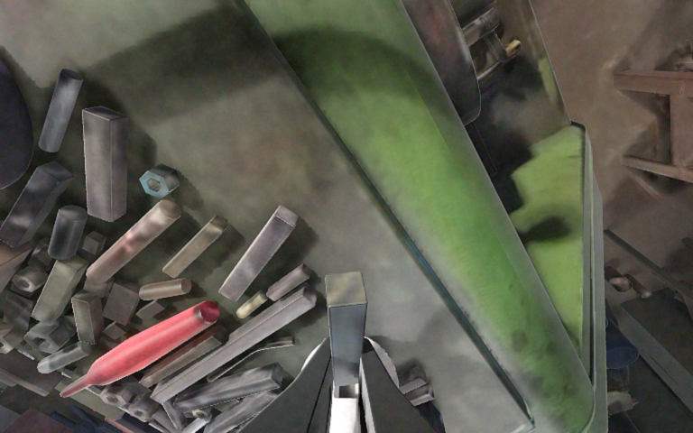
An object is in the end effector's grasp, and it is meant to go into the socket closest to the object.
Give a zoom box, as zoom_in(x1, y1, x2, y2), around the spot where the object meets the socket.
zoom_in(300, 290, 420, 410)
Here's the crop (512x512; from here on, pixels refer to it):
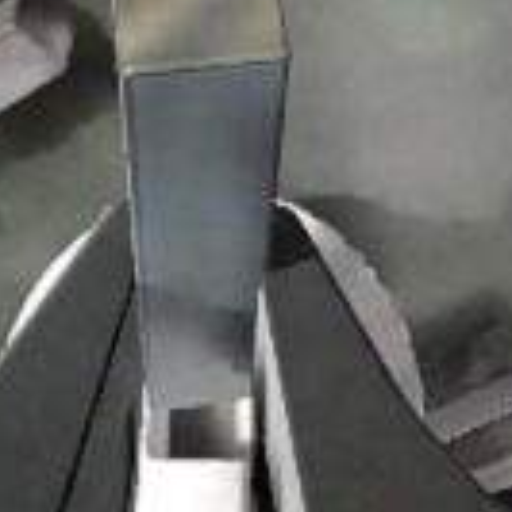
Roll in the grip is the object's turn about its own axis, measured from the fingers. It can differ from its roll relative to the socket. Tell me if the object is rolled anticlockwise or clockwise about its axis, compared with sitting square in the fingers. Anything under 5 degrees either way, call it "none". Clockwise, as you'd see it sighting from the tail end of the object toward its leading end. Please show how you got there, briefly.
Across its leading end, its midline runs from (142, 355) to (249, 341)
Square in the fingers, that would run from (142, 346) to (249, 350)
So it's rolled about 9° anticlockwise
=> Anticlockwise
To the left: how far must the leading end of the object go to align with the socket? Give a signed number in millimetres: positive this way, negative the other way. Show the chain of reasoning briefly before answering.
Leading end at (195, 348), socket at (204, 396)
Gap along the axis ≈ 15.5 mm
Pushed straight in, it lands at (212, 401)
Its miss has a component of 6.6 px to the right
Scale that way ≈ 10.15 px/mm
Offset = 6.6 / 10.15 = 0.7 mm
=> +0.7
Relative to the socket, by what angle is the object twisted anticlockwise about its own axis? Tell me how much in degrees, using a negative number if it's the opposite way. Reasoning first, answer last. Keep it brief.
Across its leading end, its midline runs from (142, 355) to (249, 341)
Matched to the socket, that would run from (142, 346) to (249, 350)
So it's rolled about 9° anticlockwise
=> +9
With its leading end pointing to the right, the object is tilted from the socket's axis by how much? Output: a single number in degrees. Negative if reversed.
-6
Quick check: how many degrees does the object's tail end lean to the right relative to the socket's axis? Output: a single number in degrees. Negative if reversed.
+6
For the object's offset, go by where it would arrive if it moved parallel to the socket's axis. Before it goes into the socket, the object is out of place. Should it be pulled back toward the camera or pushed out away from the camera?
Pushed out
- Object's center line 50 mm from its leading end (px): (196, 71)
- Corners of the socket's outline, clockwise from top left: (152, 336), (259, 336), (259, 461), (145, 460)
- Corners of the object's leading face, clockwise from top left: (137, 298), (241, 285), (257, 401), (147, 415)
